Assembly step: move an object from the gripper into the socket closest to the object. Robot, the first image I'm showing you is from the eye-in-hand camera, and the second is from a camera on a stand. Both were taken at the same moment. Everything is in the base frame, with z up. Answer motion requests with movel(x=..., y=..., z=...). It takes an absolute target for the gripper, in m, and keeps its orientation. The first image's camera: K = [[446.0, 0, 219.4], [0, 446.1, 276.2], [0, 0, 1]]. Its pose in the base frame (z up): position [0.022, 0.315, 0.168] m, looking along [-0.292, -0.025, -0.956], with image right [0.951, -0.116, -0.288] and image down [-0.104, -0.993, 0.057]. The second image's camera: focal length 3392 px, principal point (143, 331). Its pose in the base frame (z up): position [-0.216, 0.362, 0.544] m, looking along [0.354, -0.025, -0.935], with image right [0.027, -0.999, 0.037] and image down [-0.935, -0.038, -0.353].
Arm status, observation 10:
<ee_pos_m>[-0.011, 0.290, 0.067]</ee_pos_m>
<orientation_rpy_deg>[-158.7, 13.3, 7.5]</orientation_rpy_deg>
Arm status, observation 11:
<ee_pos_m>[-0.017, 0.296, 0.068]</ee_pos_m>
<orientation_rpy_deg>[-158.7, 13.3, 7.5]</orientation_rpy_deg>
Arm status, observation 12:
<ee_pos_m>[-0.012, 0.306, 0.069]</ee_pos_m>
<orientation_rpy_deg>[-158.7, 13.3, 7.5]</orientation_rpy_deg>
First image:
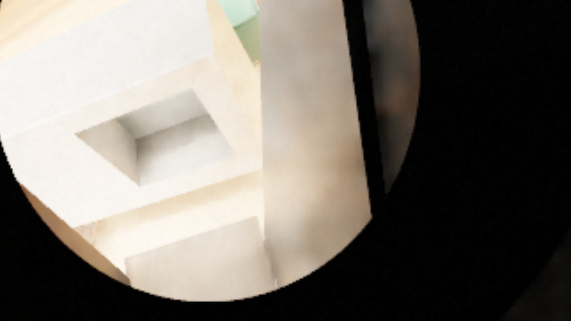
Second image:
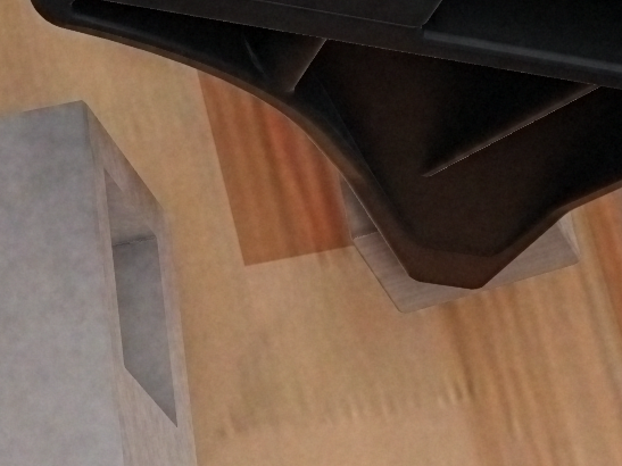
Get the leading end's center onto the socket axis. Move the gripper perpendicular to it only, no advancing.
movel(x=-0.021, y=0.304, z=0.067)
